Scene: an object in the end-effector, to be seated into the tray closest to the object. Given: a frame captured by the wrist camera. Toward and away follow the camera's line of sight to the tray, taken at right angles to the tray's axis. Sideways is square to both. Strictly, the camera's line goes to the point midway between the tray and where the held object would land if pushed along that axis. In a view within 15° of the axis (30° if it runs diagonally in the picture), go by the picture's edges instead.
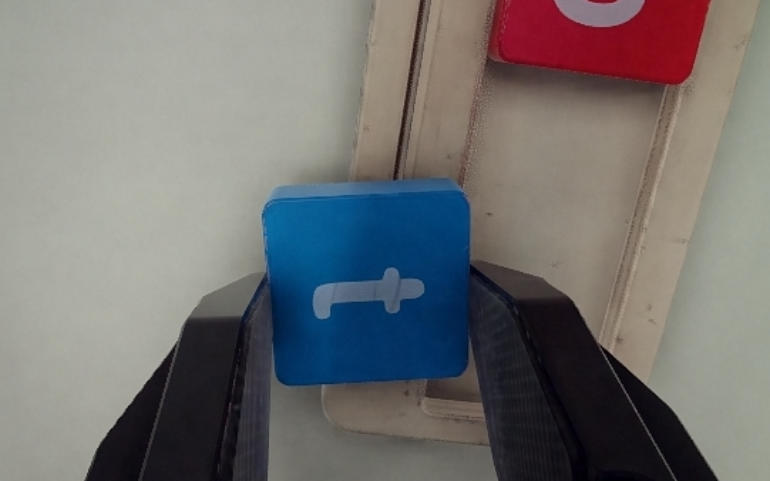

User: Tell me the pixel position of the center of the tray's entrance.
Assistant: (543, 257)

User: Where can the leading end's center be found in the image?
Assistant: (366, 272)

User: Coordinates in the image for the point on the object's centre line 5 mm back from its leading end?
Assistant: (368, 283)

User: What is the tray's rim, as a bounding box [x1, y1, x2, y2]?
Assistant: [421, 52, 684, 429]

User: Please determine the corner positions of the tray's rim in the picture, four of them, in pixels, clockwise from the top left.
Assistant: (487, 52), (684, 79), (589, 429), (421, 412)

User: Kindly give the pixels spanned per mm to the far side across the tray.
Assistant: 5.1

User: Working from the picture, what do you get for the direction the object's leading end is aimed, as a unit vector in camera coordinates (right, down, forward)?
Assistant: [-0.03, -0.29, 0.96]

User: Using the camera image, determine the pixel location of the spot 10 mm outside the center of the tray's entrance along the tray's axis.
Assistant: (562, 277)

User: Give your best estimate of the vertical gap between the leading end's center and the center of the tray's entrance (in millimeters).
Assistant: 4.9 mm

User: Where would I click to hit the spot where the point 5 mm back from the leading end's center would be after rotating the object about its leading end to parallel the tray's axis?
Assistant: (368, 282)

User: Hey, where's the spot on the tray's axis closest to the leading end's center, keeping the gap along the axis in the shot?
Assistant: (552, 267)

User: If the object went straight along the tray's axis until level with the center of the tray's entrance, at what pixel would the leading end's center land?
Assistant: (365, 262)

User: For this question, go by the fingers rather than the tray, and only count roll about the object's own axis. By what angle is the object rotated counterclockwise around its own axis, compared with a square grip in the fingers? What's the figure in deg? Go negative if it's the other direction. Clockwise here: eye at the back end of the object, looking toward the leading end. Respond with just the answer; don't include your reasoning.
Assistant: 0.6

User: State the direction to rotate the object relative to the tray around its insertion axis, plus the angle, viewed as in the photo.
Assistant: clockwise, 9.9°

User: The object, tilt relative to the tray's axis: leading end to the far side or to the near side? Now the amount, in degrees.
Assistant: Near side, 0.5 degrees
